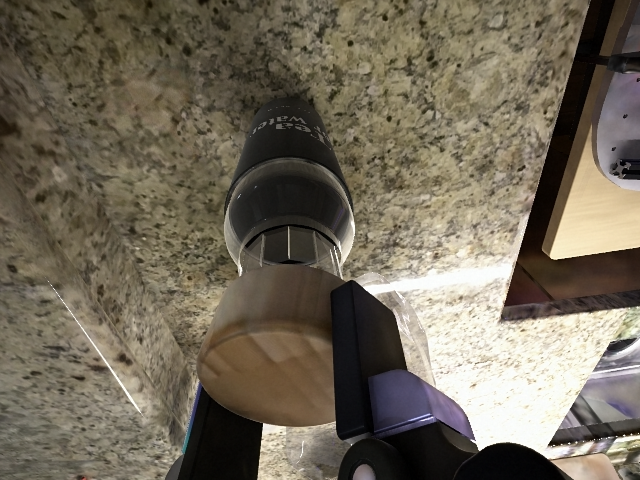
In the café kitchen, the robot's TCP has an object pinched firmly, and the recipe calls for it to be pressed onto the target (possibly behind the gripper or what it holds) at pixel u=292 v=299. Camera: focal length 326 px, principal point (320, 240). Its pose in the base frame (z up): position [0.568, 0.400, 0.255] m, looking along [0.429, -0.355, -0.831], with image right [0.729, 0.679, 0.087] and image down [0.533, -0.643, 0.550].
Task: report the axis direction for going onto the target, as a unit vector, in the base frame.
[0.00, 0.00, -1.00]

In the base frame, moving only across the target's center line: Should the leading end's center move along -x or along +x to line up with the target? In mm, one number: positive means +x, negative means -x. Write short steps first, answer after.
Move right ≈ -0.8 mm, along [0.75, 0.66, 0.00]
Move to the far side ≈ 9.1 mm, along [0.66, -0.75, 0.00]
x: -0.8 × 0.75 + 9.1 × 0.66 = 5.4 mm
=> 5.4

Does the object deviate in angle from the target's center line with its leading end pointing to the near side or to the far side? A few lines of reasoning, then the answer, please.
Leading end at (294, 320)
20 mm back along its center line: (286, 376)
If it were straight, that would be at (296, 374)
The difference has a component of 1.8 px to the far side
At about 2.17 px/mm, that's 1.8 / 2.17 = 0.8 mm
Its tail end leans asin(0.8 / 20) = 2° that way, so its leading end points to the near side
=> Near side

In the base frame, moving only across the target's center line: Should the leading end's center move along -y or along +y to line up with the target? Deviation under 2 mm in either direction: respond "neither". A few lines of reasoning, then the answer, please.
Move right ≈ -0.8 mm, along [0.75, 0.66, 0.00]
Move to the far side ≈ 9.1 mm, along [0.66, -0.75, 0.00]
y: -0.8 × 0.66 + 9.1 × -0.75 = -7.4 mm
=> -y

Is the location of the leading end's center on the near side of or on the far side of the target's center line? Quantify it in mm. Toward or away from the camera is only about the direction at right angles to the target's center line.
9.1 mm to the near side

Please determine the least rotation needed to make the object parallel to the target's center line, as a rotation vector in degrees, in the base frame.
[-7, 5, 0]

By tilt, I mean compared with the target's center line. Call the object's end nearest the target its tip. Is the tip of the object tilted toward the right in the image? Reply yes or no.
yes

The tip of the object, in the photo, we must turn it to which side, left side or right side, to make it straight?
left

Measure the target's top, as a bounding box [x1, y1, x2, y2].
[236, 256, 345, 336]

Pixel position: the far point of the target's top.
(293, 336)

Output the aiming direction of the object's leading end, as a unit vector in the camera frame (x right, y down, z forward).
[0.06, -0.58, 0.81]

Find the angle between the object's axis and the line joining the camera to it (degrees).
50

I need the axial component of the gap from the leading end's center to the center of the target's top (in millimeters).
19.3

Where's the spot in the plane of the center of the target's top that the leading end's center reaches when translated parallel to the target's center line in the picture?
(293, 282)
